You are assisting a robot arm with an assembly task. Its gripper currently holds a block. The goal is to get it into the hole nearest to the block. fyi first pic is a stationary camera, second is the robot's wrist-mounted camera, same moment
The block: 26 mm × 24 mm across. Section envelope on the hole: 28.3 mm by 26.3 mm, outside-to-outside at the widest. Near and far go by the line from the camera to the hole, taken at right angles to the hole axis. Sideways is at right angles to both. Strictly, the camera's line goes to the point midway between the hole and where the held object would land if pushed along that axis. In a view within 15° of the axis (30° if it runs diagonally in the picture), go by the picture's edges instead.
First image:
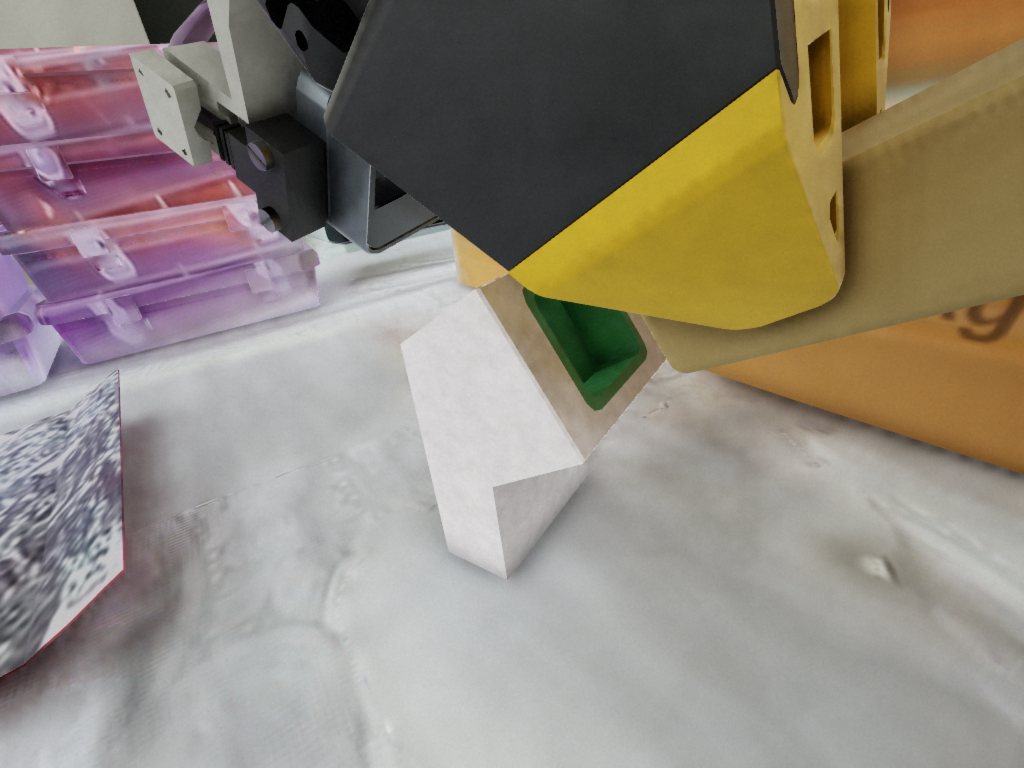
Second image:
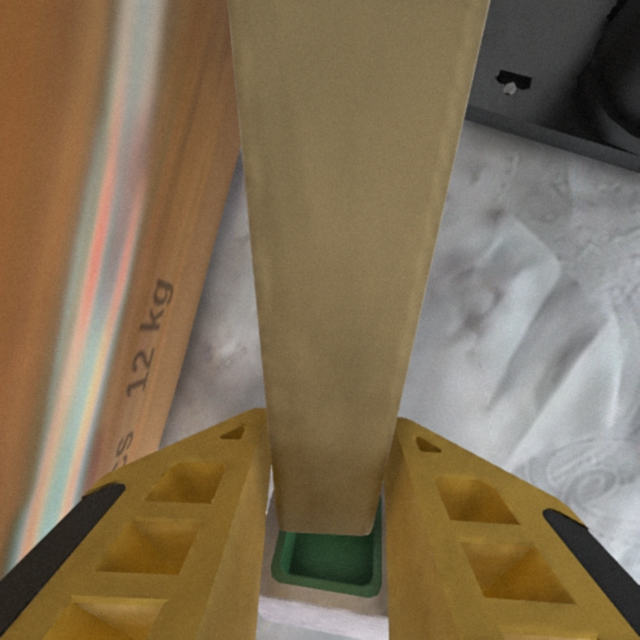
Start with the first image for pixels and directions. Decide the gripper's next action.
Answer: Swing the block's rear end 5 degrees up in the image and 6 degrees away from the camera, pivoting on its leading end. Twist it 7 degrees clockwise, as seen from its rear end. Move the block 2.3 mm up in the image. Then guide it straight in.
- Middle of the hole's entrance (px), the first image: [592, 324]
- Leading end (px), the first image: [668, 298]
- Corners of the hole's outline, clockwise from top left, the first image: [529, 294], [590, 258], [642, 349], [594, 402]
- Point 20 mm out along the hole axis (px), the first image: [668, 285]
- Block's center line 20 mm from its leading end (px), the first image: [769, 260]
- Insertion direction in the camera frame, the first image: [-0.65, 0.31, 0.69]
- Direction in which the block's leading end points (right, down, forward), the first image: [-0.61, 0.19, 0.77]
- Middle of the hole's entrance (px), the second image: [329, 529]
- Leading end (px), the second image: [325, 493]
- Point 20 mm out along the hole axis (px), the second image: [323, 499]
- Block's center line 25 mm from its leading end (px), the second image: [328, 439]
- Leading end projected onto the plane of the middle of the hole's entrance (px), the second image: [330, 521]
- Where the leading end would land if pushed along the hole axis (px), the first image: [597, 333]
